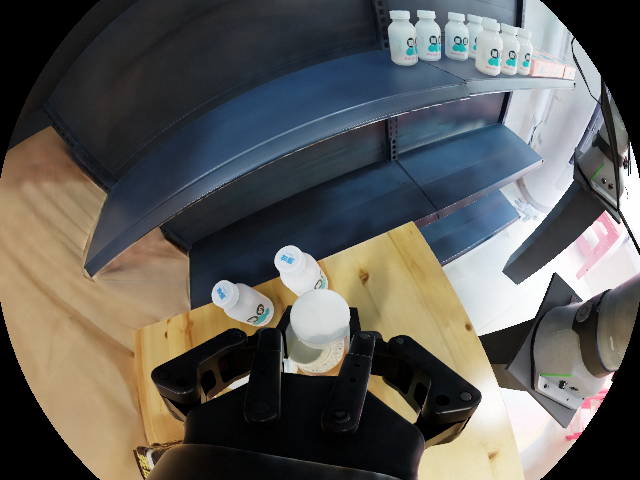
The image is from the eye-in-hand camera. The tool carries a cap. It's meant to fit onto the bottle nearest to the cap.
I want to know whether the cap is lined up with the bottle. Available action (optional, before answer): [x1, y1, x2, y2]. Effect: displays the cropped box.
[260, 240, 410, 390]
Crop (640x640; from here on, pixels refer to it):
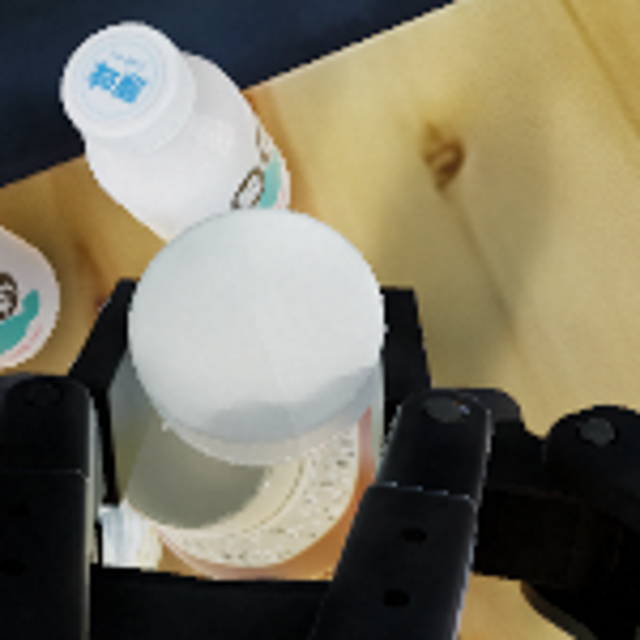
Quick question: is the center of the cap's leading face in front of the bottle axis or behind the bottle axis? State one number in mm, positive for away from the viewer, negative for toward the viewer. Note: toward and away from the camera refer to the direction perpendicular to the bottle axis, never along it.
-9.3
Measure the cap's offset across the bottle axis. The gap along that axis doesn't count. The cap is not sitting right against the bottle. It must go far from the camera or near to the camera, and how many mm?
Far from the camera, by 9.3 mm.
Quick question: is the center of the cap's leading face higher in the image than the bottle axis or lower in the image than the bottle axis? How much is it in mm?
19.1 mm higher
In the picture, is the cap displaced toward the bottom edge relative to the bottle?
No
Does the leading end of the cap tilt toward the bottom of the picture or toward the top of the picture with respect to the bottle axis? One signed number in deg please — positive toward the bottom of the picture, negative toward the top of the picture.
12
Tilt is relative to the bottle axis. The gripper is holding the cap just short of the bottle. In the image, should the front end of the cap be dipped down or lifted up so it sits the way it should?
up
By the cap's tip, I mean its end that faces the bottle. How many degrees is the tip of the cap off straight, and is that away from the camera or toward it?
5°, away from the camera
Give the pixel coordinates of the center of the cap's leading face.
x=262, y=351
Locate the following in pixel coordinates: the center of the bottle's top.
x=188, y=443
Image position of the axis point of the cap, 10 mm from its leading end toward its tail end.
x=257, y=331
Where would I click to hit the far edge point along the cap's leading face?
x=155, y=310
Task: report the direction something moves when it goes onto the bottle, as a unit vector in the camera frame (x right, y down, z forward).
[0.24, 0.48, 0.84]
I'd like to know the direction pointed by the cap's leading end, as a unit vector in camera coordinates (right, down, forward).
[0.08, 0.63, 0.77]
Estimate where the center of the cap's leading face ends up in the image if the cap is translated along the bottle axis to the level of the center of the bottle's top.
x=276, y=359
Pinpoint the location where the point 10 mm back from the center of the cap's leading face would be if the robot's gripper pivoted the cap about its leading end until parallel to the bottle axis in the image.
x=247, y=341
